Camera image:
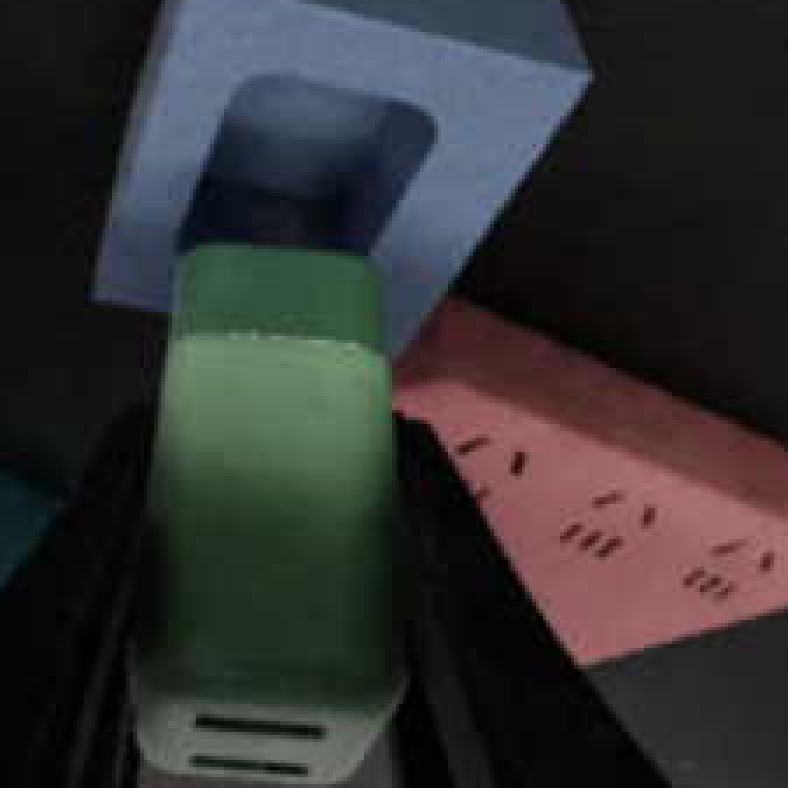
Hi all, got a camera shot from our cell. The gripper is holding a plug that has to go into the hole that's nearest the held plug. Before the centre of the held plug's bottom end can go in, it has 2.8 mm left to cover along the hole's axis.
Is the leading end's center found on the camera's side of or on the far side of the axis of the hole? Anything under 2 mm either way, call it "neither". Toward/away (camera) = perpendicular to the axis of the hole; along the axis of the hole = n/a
far side

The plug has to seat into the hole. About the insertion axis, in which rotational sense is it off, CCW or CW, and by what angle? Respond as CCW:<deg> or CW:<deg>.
CCW:13

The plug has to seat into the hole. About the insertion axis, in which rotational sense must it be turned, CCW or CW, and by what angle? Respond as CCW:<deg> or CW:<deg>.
CW:13

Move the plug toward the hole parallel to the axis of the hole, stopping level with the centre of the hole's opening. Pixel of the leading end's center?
(277, 215)

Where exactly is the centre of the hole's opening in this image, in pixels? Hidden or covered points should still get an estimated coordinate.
(298, 194)

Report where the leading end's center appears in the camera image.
(277, 229)

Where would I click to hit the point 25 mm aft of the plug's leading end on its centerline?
(270, 391)

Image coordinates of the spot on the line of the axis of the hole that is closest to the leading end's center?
(298, 208)

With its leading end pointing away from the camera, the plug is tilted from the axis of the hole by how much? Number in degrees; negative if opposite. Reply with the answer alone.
-4

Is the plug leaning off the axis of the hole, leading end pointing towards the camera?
yes
